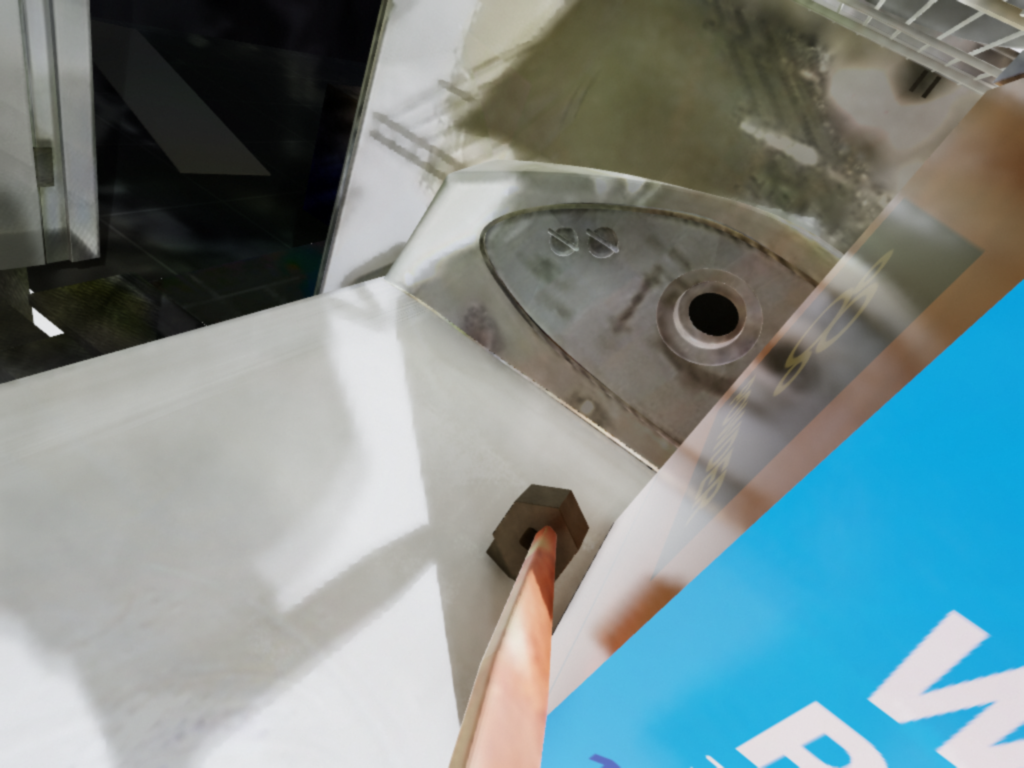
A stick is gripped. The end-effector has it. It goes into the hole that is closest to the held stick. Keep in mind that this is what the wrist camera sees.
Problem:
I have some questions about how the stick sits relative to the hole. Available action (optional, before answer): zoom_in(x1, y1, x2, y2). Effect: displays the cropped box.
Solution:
zoom_in(480, 470, 600, 590)
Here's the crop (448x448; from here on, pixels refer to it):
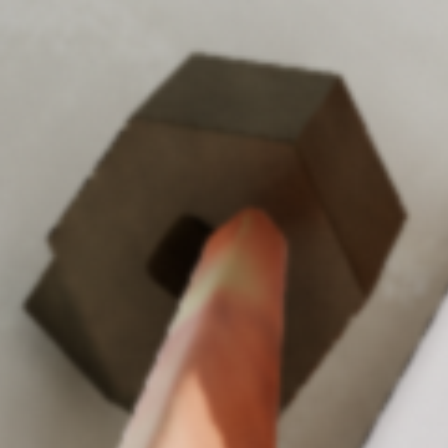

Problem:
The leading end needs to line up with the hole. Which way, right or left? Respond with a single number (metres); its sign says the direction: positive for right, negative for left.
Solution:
-0.0056

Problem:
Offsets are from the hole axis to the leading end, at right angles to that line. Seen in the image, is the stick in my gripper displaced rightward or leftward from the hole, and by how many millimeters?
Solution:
Rightward, 5.6 mm

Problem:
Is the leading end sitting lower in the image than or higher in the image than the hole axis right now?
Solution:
higher

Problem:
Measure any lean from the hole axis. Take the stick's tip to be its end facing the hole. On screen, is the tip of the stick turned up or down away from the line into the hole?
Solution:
up

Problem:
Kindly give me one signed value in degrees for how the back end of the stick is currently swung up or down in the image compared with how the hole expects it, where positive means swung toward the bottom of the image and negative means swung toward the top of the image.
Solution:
+3°

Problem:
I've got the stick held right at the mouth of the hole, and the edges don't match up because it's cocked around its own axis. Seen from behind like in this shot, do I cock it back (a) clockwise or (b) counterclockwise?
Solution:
b

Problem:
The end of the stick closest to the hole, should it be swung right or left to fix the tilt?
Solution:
It should be swung right.

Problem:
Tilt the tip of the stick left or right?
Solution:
Right
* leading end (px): (249, 236)
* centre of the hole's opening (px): (202, 269)
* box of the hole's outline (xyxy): [139, 206, 266, 333]
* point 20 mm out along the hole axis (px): (147, 348)
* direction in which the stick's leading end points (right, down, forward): [0.16, -0.14, 0.98]
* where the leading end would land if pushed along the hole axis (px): (254, 228)
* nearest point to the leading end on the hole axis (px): (196, 278)
